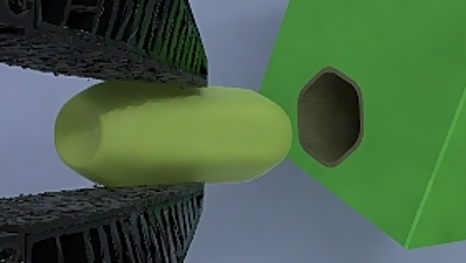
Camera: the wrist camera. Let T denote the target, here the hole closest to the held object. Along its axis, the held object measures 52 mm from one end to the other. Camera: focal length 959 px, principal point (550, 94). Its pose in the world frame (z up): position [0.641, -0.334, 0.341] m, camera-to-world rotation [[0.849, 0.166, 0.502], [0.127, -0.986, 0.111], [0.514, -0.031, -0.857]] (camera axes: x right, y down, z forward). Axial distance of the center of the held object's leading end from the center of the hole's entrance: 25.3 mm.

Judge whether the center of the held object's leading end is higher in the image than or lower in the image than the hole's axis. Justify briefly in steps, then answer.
Leading end at (269, 135), hole at (329, 117)
Gap along the axis ≈ 25.3 mm
Pushed straight in, it lands at (349, 134)
Its miss has a component of 17.2 px toward the bottom of the picture
Scale that way ≈ 3.92 px/mm
Offset = 17.2 / 3.92 = 4.4 mm
Answer: Lower

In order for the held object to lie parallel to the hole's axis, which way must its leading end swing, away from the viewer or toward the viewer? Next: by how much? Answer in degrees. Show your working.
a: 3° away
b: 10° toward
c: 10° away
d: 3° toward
Leading end at (269, 135)
50 mm back along its center line: (88, 132)
If it were straight, that would be at (57, 139)
The difference has a component of 26.6 px toward the viewer
At about 2.98 px/mm, that's 26.6 / 2.98 = 8.9 mm
Its rear end leans asin(8.9 / 50) = 10° that way, so its leading end points away from the viewer
Answer: b

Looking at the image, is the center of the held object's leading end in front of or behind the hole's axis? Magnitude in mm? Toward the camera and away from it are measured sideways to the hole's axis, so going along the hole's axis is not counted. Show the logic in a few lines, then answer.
Leading end at (269, 135), hole at (329, 117)
Gap along the axis ≈ 25.3 mm
Pushed straight in, it lands at (349, 134)
Its miss has a component of 20.4 px toward the viewer
Scale that way ≈ 2.77 px/mm
Offset = 20.4 / 2.77 = 7.4 mm
Answer: 7.4 mm in front

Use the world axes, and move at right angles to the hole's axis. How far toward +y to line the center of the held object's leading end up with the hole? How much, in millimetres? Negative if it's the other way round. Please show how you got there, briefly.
Move toward the bottom of the picture ≈ -4.4 mm, along [0.16, -0.99, 0.00]
Move away from the viewer ≈ 7.3 mm, along [-0.42, -0.07, -0.90]
y: -4.4 × -0.99 + 7.3 × -0.07 = 3.8 mm
Answer: 3.8

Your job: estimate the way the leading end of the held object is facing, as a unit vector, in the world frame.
[0.81, 0.10, -0.58]

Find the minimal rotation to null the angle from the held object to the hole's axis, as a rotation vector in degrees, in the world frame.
[2, -10, 1]

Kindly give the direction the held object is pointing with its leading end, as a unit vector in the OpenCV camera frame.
[0.40, 0.05, 0.92]

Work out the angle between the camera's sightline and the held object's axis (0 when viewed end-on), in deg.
40
